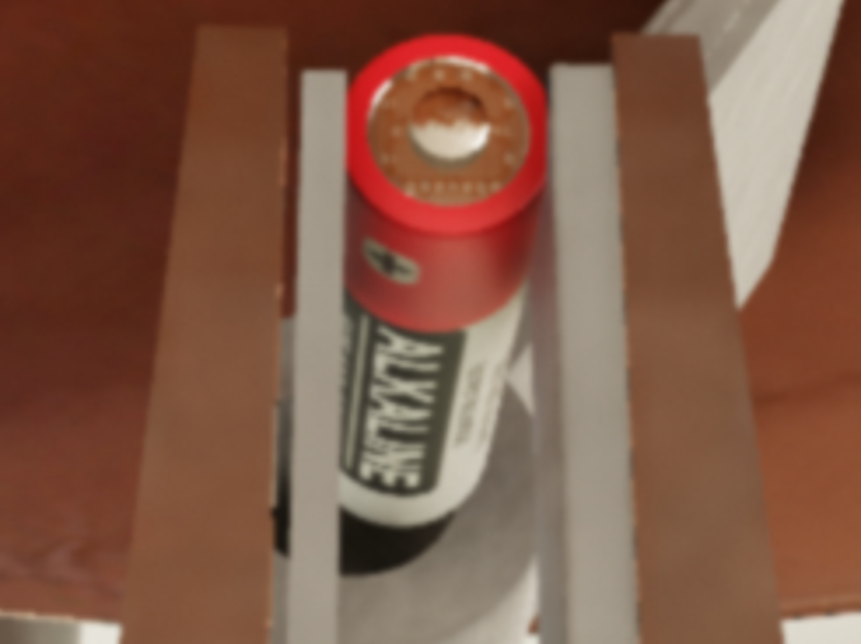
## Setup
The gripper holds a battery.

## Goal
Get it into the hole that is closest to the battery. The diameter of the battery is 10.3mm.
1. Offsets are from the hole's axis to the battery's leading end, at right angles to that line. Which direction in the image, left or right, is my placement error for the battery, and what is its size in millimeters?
Right, 2.6 mm

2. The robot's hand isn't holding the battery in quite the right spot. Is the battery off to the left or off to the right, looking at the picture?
It's off to the right.

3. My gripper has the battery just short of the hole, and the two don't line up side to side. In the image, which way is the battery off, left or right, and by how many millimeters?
Right, 2.6 mm

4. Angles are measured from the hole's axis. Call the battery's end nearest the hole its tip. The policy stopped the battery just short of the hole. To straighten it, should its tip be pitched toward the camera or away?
Its tip should be pitched toward the camera.

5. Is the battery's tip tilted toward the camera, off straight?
No.
